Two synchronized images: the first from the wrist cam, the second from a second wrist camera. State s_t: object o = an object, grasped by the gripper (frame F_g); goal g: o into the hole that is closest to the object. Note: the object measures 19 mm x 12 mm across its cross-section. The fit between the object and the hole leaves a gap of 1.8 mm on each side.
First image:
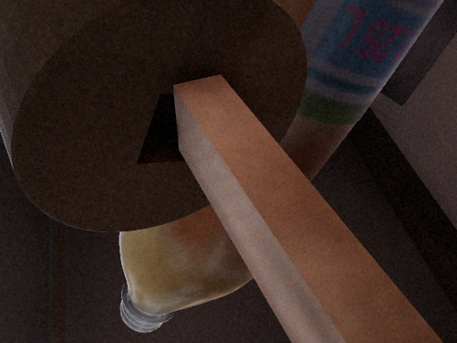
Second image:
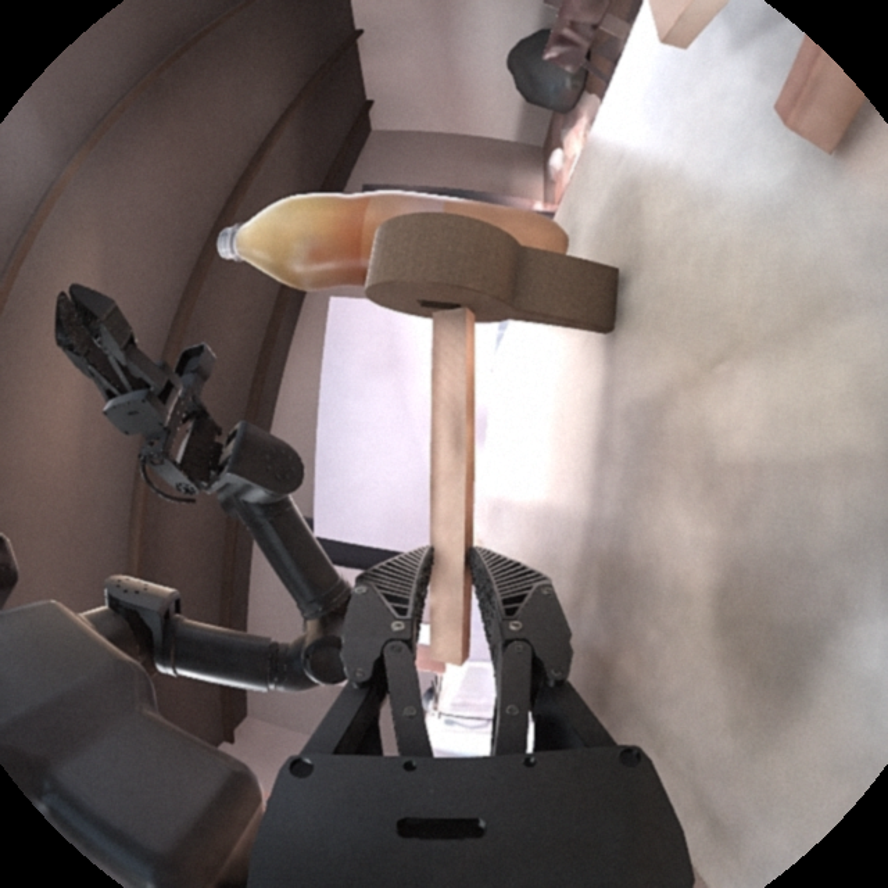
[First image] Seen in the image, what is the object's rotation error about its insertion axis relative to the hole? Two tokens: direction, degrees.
anticlockwise 19

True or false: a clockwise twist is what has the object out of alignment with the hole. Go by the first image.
False

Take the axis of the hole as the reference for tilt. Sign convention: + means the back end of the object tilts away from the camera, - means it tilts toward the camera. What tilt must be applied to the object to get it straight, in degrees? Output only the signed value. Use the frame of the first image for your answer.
+11

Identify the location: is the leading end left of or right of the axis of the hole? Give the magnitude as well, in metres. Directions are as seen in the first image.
Right, 0.0073 m

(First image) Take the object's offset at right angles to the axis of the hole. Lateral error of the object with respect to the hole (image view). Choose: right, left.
Right

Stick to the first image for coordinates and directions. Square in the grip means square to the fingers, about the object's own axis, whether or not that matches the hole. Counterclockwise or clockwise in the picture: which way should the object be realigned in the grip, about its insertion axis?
clockwise

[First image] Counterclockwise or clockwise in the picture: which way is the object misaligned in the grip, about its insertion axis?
counterclockwise

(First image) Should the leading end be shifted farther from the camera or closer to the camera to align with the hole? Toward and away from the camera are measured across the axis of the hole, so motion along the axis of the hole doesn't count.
Farther

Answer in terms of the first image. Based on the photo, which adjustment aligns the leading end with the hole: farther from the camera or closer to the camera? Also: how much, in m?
Farther, 0.0038 m

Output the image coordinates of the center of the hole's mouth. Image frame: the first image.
(175, 129)

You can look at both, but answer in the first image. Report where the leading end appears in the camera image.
(199, 113)

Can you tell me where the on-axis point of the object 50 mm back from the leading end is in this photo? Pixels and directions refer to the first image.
(295, 252)

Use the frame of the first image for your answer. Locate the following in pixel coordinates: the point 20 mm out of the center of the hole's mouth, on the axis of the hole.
(209, 184)

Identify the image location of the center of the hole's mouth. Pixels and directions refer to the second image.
(439, 305)

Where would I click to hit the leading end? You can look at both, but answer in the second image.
(453, 313)

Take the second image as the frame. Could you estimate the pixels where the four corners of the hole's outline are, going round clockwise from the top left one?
(415, 299), (459, 303), (462, 311), (421, 306)

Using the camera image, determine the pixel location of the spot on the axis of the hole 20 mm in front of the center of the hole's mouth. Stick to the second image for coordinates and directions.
(434, 342)

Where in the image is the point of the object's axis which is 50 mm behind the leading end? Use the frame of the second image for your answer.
(453, 406)

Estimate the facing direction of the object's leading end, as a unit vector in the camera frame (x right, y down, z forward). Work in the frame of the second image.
[0.01, -1.00, 0.02]

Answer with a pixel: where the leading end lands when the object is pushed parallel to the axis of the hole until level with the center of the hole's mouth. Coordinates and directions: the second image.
(454, 308)

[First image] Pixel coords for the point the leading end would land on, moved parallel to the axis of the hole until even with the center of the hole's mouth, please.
(194, 105)
